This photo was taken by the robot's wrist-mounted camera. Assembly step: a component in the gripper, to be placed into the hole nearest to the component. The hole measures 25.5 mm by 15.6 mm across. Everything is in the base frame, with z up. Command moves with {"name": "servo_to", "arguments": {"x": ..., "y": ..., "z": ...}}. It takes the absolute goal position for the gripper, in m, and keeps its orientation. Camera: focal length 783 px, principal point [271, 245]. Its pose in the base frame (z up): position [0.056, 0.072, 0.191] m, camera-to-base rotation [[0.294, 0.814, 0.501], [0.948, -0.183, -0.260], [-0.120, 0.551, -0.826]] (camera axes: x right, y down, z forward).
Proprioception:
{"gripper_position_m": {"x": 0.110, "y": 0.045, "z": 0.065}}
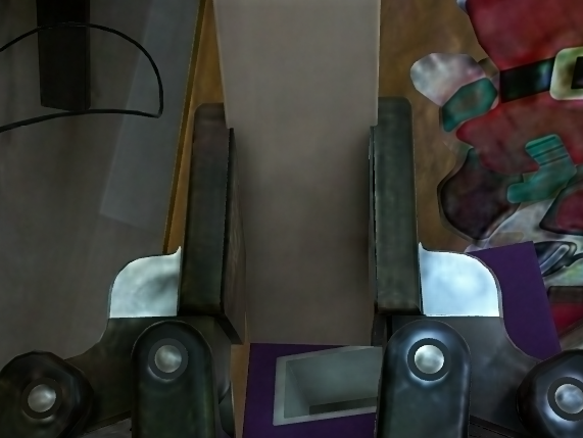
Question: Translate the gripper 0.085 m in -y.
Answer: {"name": "servo_to", "arguments": {"x": 0.110, "y": -0.040, "z": 0.065}}
